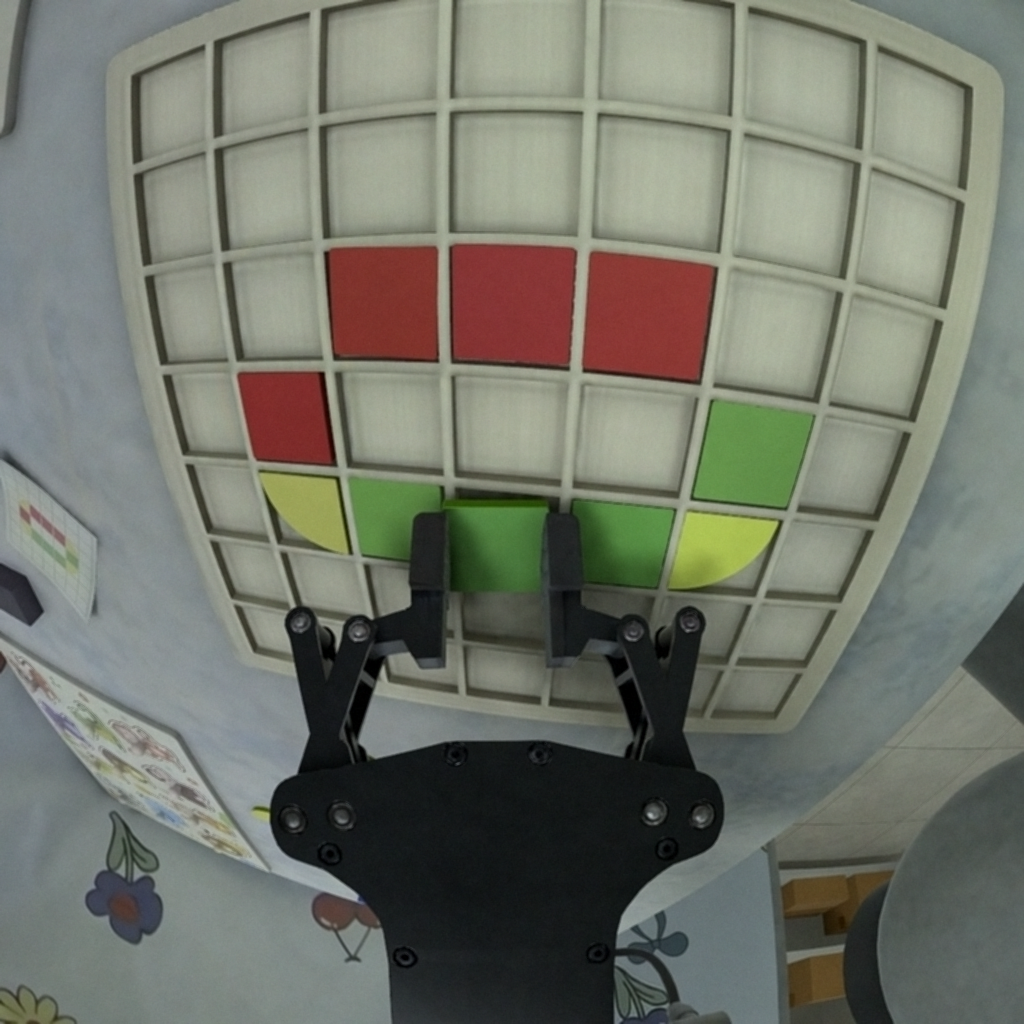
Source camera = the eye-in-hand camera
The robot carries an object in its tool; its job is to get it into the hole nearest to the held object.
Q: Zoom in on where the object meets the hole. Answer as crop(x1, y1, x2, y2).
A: crop(360, 420, 590, 650)
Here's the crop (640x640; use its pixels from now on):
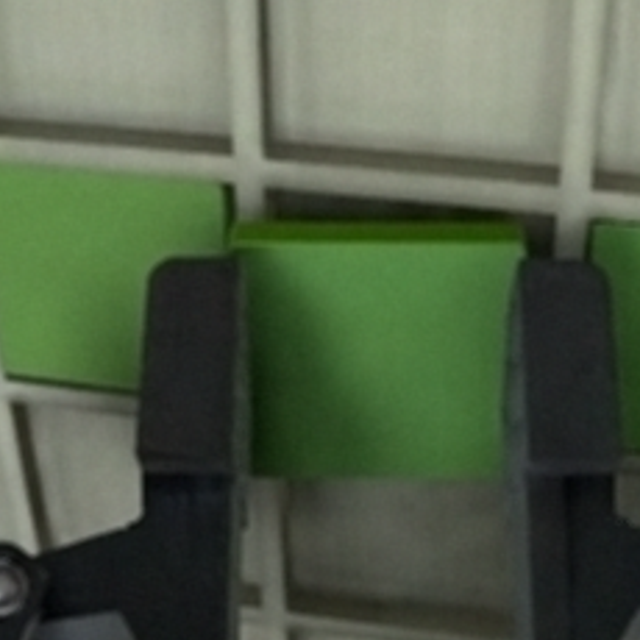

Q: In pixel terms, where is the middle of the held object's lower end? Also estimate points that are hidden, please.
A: [375, 344]

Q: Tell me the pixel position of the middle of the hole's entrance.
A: [406, 321]

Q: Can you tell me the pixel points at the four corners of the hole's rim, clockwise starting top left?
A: [262, 185], [558, 213], [538, 444], [273, 414]

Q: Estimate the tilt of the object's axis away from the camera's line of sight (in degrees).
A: 34 deg

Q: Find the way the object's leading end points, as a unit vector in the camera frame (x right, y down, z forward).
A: [-0.04, -0.51, 0.86]

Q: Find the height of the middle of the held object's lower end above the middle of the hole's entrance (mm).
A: 4 mm

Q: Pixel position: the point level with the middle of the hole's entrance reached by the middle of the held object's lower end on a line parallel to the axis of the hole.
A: [383, 317]

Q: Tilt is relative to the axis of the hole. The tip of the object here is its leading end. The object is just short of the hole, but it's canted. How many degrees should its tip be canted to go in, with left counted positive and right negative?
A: -9°

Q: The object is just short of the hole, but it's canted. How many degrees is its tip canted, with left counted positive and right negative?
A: +9°

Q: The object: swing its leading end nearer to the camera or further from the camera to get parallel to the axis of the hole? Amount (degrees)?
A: nearer, 5 deg

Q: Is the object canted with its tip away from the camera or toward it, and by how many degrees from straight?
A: Tip away from the camera, 5°

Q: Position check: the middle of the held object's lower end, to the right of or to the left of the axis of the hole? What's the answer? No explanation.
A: left
